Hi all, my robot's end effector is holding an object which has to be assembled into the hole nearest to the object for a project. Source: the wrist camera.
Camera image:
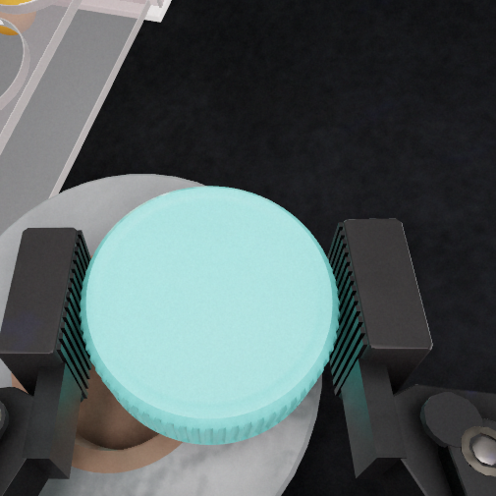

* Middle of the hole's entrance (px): [112, 353]
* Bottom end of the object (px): [208, 325]
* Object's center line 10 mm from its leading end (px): [207, 302]
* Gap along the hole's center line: 0.0173 m
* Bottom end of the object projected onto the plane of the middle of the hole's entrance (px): [225, 345]
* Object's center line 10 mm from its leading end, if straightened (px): [194, 308]
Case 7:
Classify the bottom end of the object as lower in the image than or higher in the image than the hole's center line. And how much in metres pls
Higher, 0.0008 m
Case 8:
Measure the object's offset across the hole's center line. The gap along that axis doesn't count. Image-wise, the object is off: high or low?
High
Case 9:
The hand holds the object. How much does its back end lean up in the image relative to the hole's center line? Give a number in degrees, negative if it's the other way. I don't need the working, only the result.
5
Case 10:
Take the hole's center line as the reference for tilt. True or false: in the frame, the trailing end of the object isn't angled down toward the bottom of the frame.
True
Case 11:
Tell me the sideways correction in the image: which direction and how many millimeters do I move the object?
Left, 21.8 mm
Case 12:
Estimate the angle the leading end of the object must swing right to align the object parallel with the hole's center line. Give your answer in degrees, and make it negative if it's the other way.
10
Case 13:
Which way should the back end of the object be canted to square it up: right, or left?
It should be canted left.
